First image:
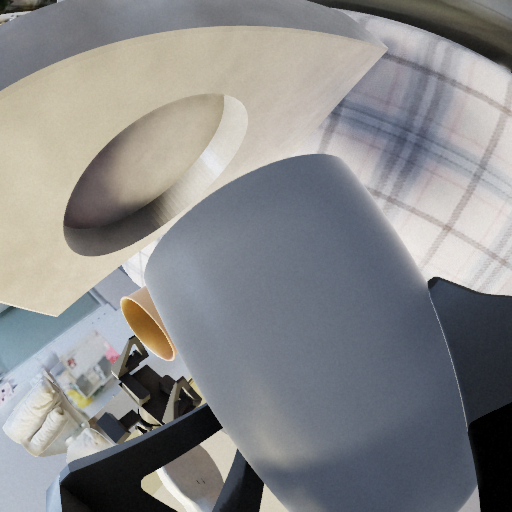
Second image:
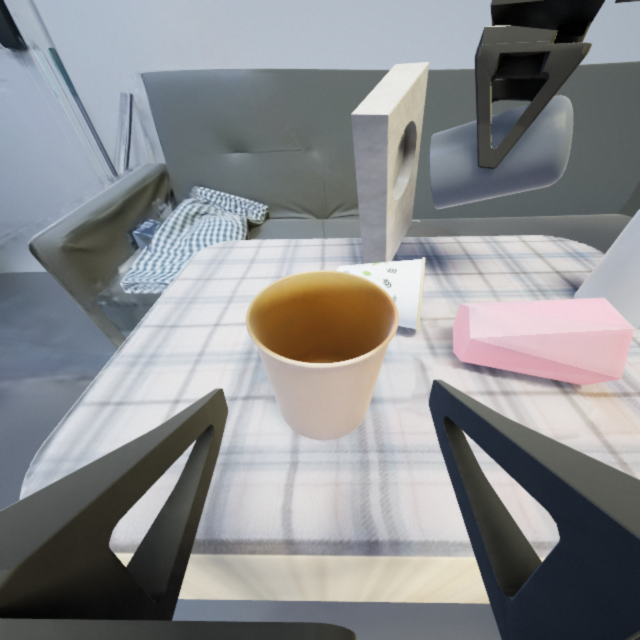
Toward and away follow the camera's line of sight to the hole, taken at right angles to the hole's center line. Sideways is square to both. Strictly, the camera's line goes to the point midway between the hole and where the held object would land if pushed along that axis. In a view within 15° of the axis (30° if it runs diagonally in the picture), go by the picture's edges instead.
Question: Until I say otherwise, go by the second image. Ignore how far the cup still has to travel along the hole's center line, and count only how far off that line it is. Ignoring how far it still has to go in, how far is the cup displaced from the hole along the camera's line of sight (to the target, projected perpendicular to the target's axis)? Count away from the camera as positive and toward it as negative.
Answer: +9.4 mm
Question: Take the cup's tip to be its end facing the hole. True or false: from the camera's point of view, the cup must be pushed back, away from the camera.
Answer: False
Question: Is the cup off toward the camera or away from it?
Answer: away
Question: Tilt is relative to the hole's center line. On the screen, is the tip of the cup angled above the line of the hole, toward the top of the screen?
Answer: No
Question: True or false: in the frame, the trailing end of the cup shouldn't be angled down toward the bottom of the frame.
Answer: False
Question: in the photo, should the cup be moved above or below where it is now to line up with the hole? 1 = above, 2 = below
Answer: 1
